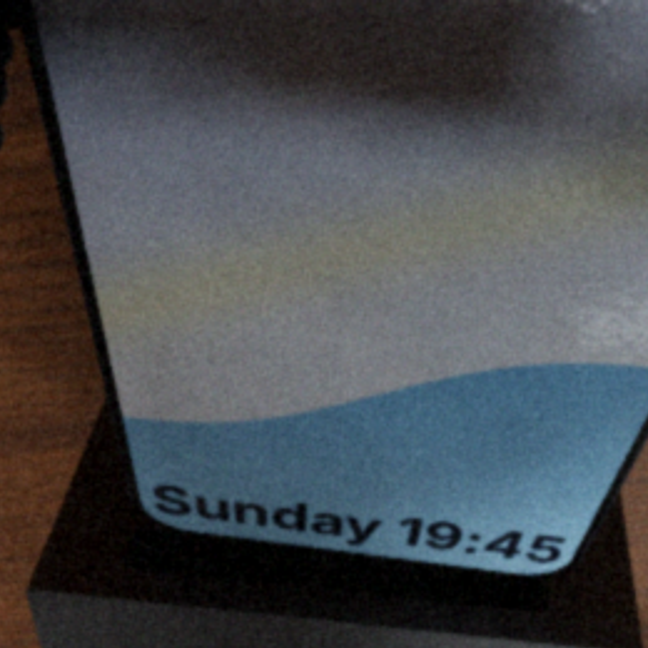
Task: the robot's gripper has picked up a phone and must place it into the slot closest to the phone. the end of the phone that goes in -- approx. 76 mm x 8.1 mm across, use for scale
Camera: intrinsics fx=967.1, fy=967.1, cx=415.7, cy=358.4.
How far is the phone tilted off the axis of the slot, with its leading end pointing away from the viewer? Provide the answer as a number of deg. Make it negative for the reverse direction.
+10

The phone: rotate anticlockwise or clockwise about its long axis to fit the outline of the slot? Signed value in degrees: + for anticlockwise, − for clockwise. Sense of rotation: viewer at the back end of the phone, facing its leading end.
+1

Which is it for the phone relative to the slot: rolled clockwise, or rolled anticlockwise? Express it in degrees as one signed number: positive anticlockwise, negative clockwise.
-1

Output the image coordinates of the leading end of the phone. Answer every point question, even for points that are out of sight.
[357, 537]

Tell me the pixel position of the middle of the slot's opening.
[340, 570]

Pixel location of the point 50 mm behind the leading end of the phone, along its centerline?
[381, 363]

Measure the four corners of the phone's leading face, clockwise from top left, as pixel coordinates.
[174, 492], [542, 541], [542, 582], [163, 533]

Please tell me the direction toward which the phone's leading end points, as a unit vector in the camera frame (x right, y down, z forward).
[-0.11, 0.61, 0.78]

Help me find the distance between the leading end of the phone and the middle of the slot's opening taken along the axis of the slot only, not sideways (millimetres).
9.7 mm

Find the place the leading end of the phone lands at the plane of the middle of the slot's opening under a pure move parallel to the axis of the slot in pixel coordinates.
[353, 570]
